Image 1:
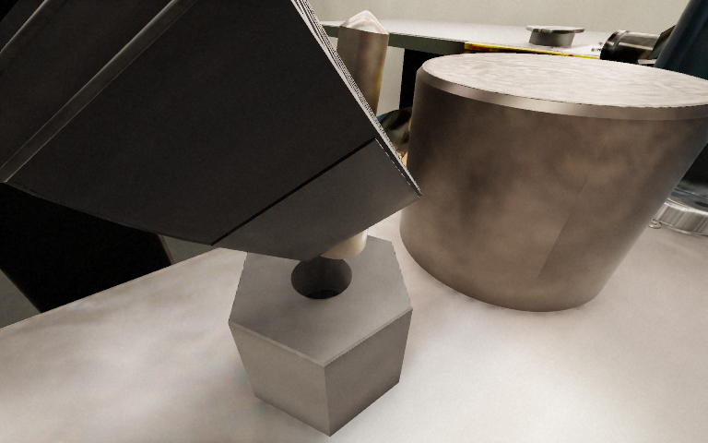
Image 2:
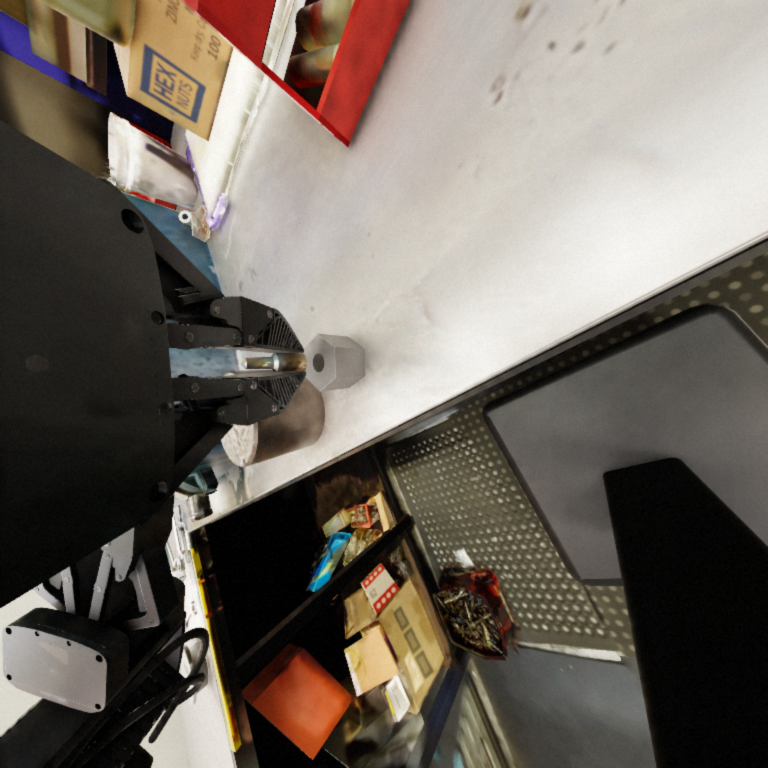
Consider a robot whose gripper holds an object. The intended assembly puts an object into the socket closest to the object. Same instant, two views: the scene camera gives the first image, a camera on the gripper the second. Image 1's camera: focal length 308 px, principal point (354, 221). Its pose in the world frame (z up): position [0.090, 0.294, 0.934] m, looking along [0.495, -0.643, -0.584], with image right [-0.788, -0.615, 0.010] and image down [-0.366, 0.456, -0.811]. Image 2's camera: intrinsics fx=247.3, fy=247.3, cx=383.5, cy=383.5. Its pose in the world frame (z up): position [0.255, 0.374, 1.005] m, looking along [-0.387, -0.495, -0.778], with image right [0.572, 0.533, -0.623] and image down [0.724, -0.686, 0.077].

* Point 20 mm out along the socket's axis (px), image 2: (296, 363)
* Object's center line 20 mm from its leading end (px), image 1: (345, 157)
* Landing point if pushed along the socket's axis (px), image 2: (315, 362)
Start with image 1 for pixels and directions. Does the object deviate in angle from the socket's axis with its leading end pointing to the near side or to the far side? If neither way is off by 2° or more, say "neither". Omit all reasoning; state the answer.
neither
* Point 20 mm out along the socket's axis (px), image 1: (317, 210)
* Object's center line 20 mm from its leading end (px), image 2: (277, 362)
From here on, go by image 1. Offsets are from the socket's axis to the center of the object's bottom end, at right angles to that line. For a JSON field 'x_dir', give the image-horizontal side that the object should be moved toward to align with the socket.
left
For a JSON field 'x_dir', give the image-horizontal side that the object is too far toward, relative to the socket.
right
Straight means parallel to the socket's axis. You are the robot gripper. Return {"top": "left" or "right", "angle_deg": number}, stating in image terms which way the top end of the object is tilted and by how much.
{"top": "right", "angle_deg": 8}
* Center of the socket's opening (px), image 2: (318, 362)
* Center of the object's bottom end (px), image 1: (333, 237)
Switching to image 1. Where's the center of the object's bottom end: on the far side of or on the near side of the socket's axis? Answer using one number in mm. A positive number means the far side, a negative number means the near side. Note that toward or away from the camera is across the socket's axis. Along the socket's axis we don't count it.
-1
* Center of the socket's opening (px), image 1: (321, 275)
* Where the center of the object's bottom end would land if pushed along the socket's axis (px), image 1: (335, 276)
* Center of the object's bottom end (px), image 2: (302, 362)
